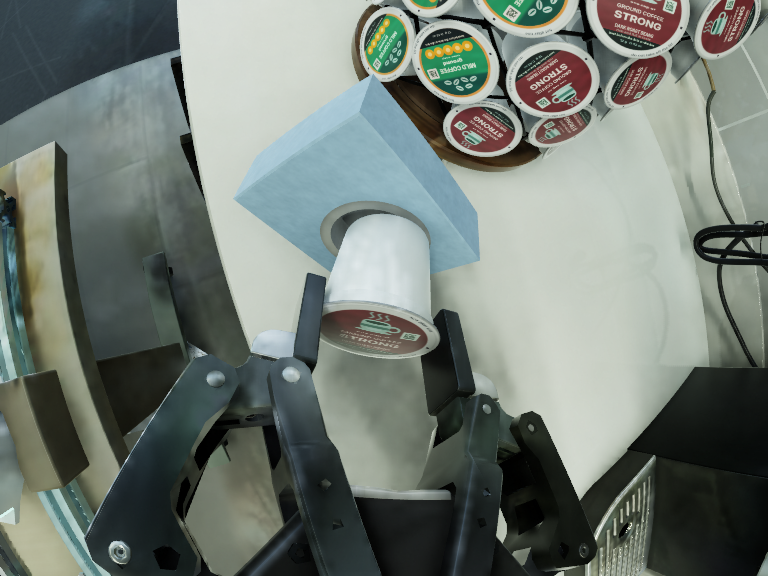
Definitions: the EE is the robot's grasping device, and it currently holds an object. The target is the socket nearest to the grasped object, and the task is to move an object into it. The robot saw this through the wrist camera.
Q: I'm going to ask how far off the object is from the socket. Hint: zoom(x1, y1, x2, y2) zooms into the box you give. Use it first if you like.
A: zoom(290, 210, 490, 410)
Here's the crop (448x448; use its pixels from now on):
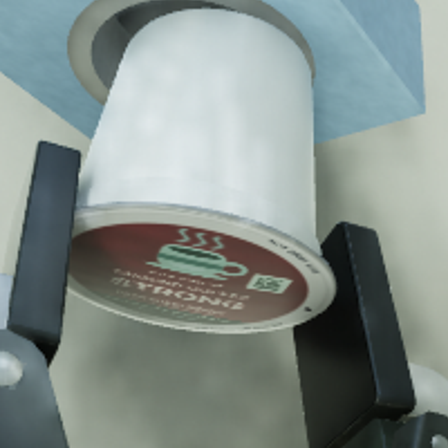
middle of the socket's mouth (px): (189, 67)
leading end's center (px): (218, 68)
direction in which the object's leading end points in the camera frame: [0.14, -0.85, 0.50]
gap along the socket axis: 1.2 mm
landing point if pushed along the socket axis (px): (218, 63)
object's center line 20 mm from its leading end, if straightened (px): (205, 155)
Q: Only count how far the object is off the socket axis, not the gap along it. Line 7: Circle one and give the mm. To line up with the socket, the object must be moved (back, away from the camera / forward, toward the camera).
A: Back, away from the camera, 2.8 mm
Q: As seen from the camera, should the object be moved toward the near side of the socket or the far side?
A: far
